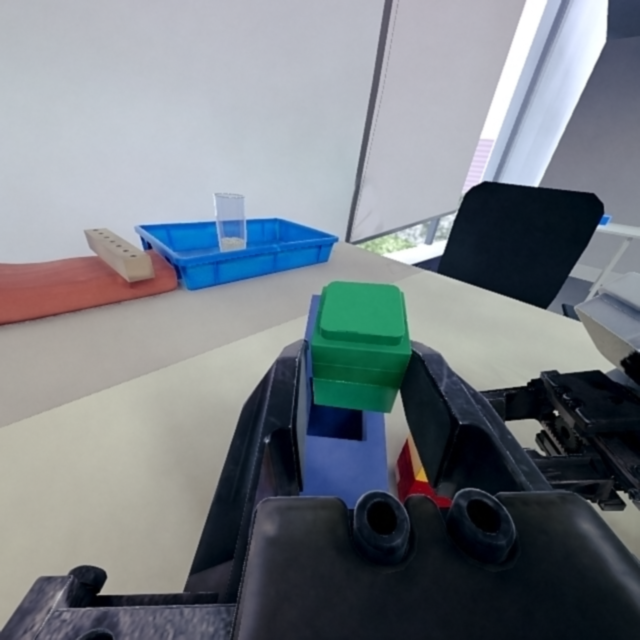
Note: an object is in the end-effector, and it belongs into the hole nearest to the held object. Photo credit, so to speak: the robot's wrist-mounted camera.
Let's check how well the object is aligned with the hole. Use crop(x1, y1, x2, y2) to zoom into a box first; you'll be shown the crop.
crop(230, 290, 460, 520)
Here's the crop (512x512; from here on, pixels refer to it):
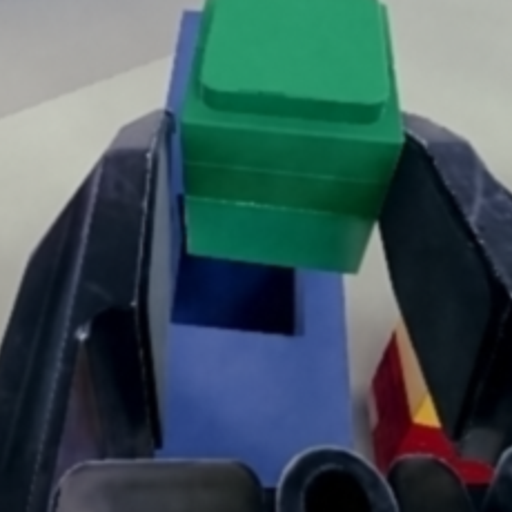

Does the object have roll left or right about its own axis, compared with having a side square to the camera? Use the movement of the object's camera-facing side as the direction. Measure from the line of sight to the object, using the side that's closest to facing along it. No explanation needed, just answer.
right

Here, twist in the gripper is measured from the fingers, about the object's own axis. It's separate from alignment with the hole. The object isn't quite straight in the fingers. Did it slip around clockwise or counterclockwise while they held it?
It slipped around clockwise, 9.0 degrees.

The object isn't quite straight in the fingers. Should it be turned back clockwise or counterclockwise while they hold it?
It should be turned back counterclockwise, 9.0 degrees.

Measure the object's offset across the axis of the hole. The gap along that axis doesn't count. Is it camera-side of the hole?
No.

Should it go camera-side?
Yes.

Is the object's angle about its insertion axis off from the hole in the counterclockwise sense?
No.

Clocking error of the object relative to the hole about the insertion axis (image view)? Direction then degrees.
CW 2.2 deg

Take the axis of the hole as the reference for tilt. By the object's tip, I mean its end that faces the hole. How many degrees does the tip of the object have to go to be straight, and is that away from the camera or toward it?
4.1°, away from the camera

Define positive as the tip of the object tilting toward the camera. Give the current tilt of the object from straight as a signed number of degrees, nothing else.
4.1
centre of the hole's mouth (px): [235, 259]
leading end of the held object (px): [276, 193]
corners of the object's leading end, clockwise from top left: [210, 126], [352, 140], [359, 276], [187, 254]
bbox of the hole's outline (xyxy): [157, 193, 305, 337]
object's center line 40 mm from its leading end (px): [293, 48]
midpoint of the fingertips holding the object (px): [276, 112]
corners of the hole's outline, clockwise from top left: [176, 193], [303, 203], [305, 337], [157, 322]
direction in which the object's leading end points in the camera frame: [0.02, 0.72, 0.69]
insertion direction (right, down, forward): [0.03, 0.67, 0.74]
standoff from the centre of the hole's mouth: 30.6 mm
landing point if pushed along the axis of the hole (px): [268, 256]
